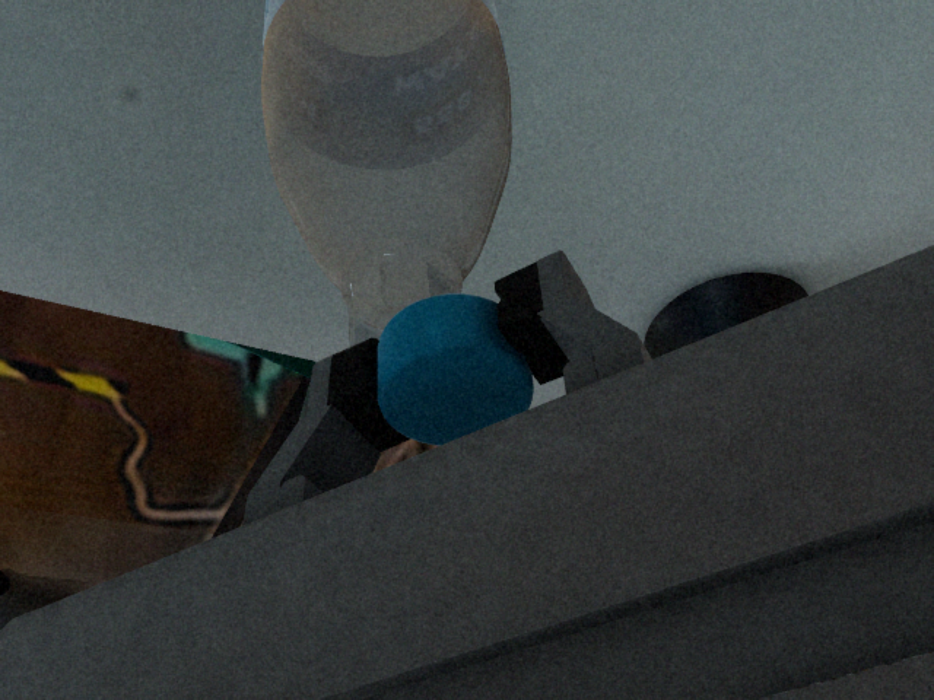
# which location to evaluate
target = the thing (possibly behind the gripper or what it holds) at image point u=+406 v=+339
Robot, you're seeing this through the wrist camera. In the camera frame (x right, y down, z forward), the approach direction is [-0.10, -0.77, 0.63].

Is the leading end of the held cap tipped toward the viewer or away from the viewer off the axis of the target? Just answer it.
Away
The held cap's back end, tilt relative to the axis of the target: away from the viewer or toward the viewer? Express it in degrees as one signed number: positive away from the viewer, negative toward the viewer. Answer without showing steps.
-4.4
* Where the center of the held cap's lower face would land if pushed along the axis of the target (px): (450, 327)
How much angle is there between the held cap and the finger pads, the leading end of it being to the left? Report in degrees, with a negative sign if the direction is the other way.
-0.2
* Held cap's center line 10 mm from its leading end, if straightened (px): (456, 383)
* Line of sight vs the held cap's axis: 45.9 deg
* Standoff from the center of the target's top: 5.0 mm
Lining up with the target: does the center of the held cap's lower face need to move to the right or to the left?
Left
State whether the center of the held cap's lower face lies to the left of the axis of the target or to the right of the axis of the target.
Right
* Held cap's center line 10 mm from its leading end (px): (455, 381)
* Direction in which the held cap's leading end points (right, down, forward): [-0.07, -0.72, 0.69]
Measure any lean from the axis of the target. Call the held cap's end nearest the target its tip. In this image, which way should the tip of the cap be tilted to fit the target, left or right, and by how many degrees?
Left, 1.8 degrees
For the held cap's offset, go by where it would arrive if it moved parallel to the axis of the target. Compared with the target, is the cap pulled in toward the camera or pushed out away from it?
Pulled in
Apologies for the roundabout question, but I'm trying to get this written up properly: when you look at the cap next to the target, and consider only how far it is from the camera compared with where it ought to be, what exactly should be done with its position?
Move it farther from the camera
